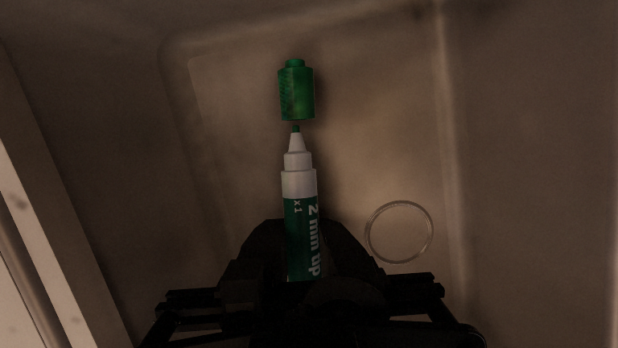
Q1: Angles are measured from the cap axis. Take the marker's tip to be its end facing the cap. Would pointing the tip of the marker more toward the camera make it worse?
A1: No
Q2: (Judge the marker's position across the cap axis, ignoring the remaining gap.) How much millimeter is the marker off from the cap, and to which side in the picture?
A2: 1.7 mm to the left
